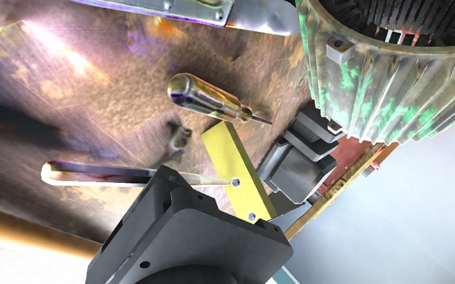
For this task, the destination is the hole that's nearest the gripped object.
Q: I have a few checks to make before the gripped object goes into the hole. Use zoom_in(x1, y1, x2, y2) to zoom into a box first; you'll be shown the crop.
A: zoom_in(180, 140, 280, 240)
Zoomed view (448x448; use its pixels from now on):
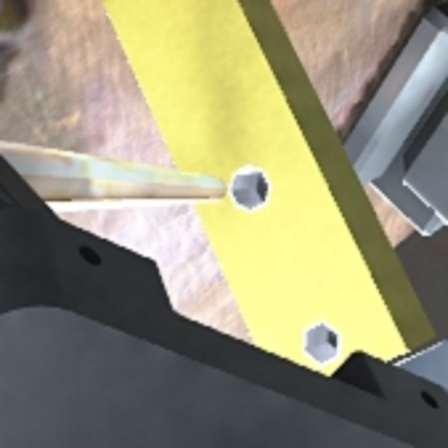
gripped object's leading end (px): [216, 189]
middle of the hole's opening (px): [249, 188]
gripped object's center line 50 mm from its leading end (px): [84, 181]
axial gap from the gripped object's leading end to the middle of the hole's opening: 9 mm
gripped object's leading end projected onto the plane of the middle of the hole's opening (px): [231, 188]

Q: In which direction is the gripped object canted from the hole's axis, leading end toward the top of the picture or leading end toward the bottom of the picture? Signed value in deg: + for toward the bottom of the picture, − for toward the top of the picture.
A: 3.9

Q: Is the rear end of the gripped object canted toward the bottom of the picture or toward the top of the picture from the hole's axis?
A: up

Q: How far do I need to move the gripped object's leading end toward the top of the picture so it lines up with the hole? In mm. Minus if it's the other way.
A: 0

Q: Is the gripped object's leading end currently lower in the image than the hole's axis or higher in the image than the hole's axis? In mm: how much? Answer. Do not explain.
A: 0 mm

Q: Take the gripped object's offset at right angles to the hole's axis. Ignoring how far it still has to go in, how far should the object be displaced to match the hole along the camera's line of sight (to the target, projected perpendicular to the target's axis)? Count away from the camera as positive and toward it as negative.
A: -5 mm

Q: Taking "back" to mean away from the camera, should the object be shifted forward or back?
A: forward

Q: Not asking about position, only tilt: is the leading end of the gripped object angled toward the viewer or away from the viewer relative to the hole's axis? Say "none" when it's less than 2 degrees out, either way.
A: toward

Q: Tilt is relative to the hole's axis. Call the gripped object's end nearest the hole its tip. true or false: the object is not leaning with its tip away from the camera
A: true
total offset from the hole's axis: 5 mm
